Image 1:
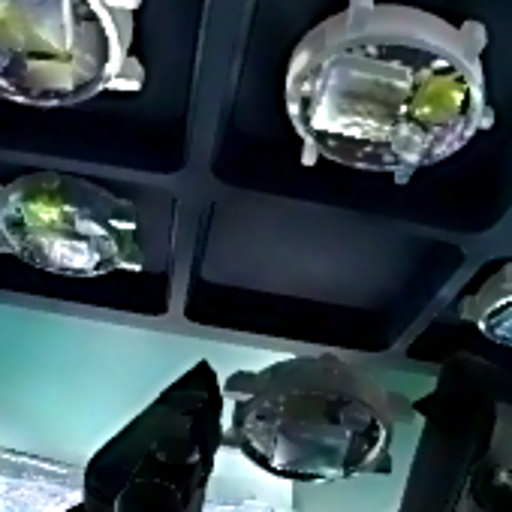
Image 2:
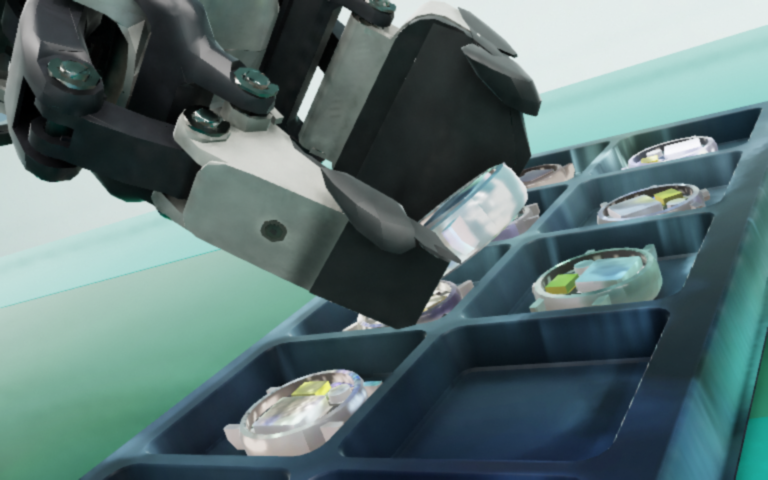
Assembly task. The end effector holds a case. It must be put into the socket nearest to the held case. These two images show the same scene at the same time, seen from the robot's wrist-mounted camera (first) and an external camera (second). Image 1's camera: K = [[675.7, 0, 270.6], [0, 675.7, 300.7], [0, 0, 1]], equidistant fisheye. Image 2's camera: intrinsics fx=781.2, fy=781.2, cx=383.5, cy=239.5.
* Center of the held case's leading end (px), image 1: (314, 407)
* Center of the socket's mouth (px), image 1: (311, 289)
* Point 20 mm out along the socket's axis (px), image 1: (305, 360)
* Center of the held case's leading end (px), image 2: (466, 247)
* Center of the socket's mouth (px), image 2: (507, 378)
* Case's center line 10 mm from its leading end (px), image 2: (438, 213)
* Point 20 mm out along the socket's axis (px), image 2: (481, 300)
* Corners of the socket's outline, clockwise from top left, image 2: (447, 327), (673, 306), (604, 460), (329, 456)
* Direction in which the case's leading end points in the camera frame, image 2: [0.63, 0.77, 0.07]
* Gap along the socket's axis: 32.1 mm
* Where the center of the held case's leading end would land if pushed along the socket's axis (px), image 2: (508, 372)
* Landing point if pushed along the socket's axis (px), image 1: (322, 289)
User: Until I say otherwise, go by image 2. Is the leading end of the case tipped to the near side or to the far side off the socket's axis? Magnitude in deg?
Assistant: 7° to the near side
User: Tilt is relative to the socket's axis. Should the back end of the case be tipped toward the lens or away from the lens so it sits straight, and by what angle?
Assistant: Toward the lens, 7°
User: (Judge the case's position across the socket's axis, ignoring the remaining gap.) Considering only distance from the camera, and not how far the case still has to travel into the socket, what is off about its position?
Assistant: It is too far from the camera
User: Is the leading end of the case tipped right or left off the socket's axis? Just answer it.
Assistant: Right
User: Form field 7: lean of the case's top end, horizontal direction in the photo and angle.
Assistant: Left, 20°
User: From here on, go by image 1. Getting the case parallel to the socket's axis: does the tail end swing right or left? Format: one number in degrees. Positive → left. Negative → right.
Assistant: 0
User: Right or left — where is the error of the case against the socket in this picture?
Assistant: Right
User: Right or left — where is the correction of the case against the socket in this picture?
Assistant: Left
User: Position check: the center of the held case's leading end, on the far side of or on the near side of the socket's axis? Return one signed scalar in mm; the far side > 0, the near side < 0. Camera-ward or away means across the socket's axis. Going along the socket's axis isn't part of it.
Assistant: -0.3
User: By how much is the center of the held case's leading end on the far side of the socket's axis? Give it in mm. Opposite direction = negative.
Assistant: -0.3
